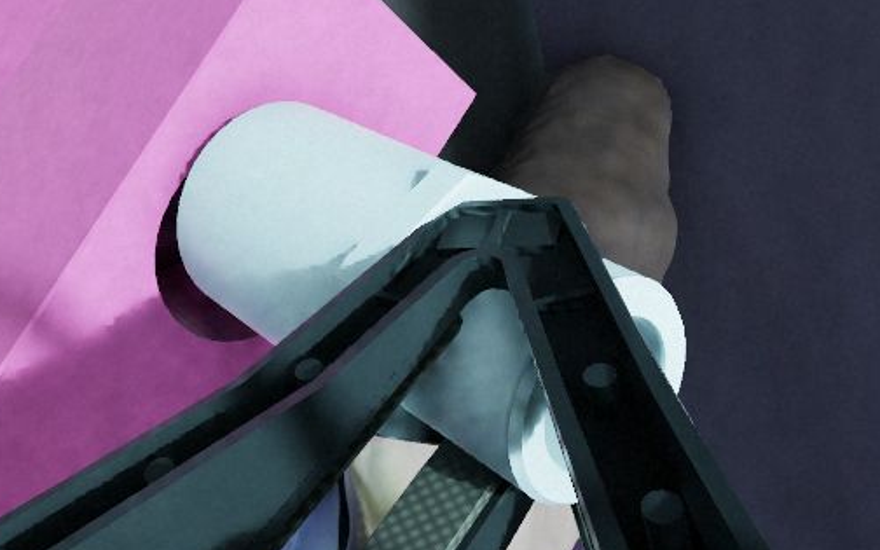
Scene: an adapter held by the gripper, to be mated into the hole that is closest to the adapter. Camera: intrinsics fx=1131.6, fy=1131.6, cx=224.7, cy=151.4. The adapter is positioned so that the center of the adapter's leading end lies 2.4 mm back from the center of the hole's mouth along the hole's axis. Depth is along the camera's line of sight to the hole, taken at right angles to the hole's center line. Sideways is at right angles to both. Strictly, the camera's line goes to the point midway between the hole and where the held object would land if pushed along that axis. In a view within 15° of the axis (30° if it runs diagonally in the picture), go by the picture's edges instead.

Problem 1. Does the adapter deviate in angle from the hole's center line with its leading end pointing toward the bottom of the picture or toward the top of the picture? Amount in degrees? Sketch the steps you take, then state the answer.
Leading end at (269, 206)
30 mm back along its center line: (405, 283)
If it were straight, that would be at (406, 280)
The difference has a component of 2.4 px toward the bottom of the picture
At about 8.18 px/mm, that's 2.4 / 8.18 = 0.3 mm
Its tail end leans asin(0.3 / 30) = 1° that way, so its leading end points toward the top of the picture
Final answer: Up, 1°
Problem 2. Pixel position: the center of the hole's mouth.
(251, 239)
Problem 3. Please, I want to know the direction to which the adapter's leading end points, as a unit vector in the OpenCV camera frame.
[-0.52, -0.28, 0.81]
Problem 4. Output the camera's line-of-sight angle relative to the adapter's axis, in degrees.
40°
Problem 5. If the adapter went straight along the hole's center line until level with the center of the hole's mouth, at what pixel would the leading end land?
(260, 201)
